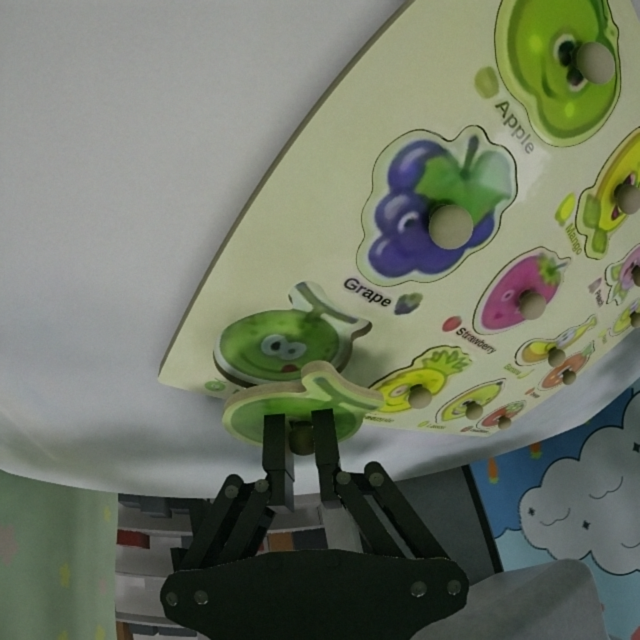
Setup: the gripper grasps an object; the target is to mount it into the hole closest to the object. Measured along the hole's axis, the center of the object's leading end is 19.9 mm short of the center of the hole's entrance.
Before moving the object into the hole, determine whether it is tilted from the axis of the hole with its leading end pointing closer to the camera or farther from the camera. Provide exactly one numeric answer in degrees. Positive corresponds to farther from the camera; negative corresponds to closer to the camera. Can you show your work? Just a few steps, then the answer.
Leading end at (301, 410)
10 mm back along its center line: (302, 435)
If it were straight, that would be at (305, 435)
The difference has a component of 0.1 px closer to the camera
At about 1.05 px/mm, that's 0.1 / 1.05 = 0.1 mm
Its tail end leans asin(0.1 / 10) = 1° that way, so its leading end points farther from the camera
Answer: 1

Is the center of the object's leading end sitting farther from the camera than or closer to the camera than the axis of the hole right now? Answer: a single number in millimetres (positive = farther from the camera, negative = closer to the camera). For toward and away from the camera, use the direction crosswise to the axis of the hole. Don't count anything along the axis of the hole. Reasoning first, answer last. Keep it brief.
Leading end at (301, 410), hole at (292, 349)
Gap along the axis ≈ 19.9 mm
Pushed straight in, it lands at (294, 367)
Its miss has a component of 18.0 px farther from the camera
Scale that way ≈ 1.51 px/mm
Offset = 18.0 / 1.51 = 11.9 mm
Answer: 11.9

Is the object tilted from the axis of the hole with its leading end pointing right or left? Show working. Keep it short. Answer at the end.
Leading end at (301, 410)
10 mm back along its center line: (302, 435)
If it were straight, that would be at (305, 435)
The difference has a component of 2.5 px left
At about 2.84 px/mm, that's 2.5 / 2.84 = 0.9 mm
Its tail end leans asin(0.9 / 10) = 5° that way, so its leading end points right
Answer: right

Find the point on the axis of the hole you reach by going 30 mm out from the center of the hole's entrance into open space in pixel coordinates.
(303, 422)

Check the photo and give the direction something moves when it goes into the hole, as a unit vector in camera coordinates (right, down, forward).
[-0.17, -0.73, 0.67]

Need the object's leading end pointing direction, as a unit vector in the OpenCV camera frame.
[-0.08, -0.73, 0.68]

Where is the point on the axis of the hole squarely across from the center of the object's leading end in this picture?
(299, 395)
